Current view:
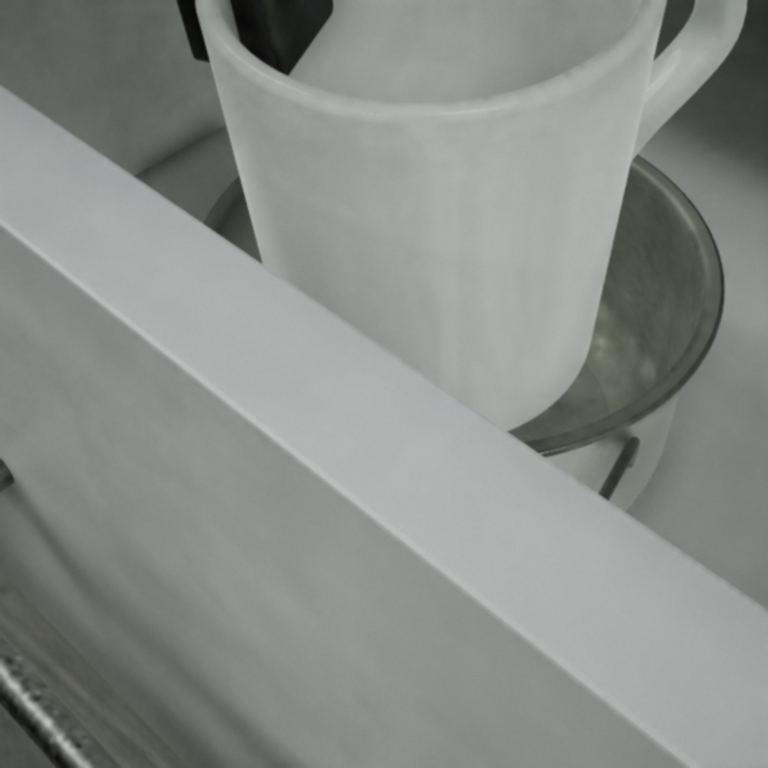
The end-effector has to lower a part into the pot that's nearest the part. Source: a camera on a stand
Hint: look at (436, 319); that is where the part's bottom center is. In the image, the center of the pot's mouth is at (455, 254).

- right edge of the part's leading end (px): (591, 321)
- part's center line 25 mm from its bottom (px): (434, 234)
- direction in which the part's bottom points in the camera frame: [0.05, 0.61, 0.79]
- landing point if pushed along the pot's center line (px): (435, 336)

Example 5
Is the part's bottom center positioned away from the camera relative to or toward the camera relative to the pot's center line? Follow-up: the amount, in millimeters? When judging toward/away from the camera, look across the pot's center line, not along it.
26.7 mm toward

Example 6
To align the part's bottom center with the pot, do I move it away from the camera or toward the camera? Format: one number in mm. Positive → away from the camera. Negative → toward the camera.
26.7

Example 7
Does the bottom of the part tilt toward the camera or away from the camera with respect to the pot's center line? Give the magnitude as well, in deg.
5 deg away

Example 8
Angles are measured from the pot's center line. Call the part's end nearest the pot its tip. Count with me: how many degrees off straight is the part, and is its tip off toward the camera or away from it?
5 degrees, away from the camera.
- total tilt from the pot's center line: 5 deg
